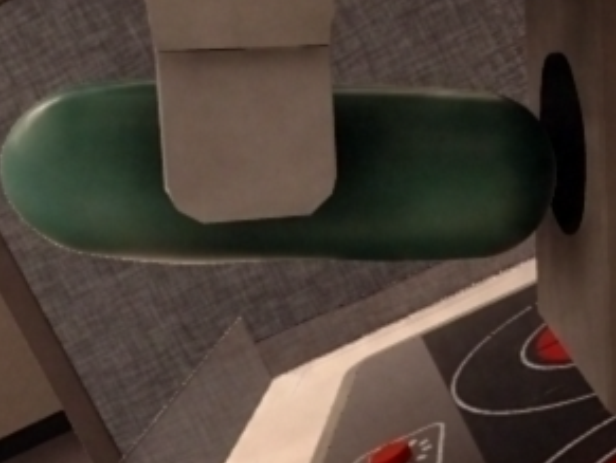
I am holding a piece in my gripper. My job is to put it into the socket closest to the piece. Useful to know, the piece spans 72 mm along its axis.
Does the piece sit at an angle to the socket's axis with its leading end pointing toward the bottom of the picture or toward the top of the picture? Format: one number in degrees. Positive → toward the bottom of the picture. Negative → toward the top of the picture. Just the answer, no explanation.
5
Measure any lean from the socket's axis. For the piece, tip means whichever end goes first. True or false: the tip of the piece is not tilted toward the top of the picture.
True
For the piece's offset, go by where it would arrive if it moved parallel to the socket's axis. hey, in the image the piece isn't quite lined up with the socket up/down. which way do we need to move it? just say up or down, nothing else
up
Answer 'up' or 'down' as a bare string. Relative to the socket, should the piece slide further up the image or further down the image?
up
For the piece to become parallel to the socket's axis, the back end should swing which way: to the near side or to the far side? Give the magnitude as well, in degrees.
Far side, 6 degrees
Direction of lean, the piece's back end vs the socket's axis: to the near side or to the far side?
Near side
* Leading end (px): [551, 174]
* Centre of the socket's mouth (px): [560, 140]
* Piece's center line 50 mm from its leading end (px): [181, 170]
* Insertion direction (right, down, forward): [0.99, -0.08, 0.06]
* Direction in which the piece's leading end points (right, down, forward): [0.99, 0.01, 0.16]
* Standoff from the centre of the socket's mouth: 1.1 mm
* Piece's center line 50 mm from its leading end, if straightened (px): [186, 204]
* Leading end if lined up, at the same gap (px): [552, 141]
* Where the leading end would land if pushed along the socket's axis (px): [559, 173]
